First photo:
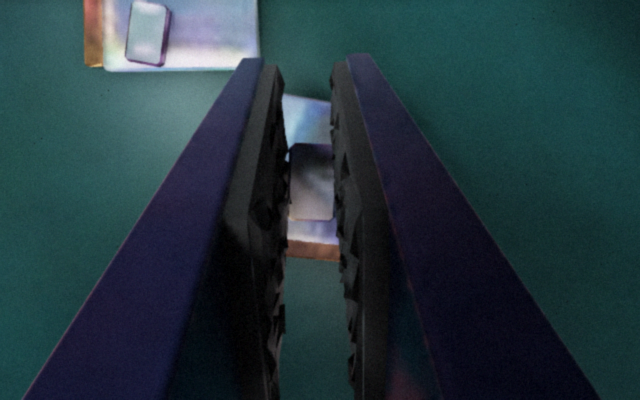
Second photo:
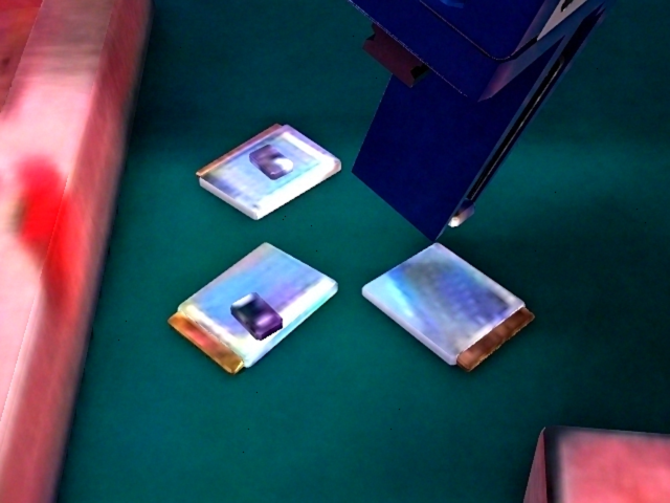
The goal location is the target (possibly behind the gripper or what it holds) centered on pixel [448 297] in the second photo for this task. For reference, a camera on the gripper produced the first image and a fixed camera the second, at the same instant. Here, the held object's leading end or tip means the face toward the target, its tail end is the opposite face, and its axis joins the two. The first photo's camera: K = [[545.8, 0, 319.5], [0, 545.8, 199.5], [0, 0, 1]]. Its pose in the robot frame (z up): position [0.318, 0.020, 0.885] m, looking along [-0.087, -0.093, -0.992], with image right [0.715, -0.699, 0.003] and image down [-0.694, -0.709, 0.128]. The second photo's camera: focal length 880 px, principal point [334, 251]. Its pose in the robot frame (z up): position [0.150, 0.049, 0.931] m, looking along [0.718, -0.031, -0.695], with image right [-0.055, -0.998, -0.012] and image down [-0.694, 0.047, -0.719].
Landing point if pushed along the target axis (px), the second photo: [434, 296]
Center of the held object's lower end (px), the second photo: [443, 206]
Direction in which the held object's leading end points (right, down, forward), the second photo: [0.00, 0.72, 0.70]
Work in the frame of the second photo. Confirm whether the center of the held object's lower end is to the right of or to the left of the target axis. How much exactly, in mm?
Left, 3.7 mm
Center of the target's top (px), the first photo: [323, 181]
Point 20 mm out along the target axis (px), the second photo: [454, 243]
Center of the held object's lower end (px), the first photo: [312, 181]
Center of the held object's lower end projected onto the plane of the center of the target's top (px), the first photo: [313, 168]
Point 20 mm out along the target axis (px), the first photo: [324, 190]
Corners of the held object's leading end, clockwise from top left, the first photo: [290, 141], [338, 144], [334, 220], [286, 218]
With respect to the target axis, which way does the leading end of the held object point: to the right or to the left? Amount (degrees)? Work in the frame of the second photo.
Left, 1°
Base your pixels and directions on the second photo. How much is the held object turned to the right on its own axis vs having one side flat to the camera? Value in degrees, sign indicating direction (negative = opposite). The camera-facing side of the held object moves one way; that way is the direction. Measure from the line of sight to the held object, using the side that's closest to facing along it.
-35
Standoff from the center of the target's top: 32.1 mm
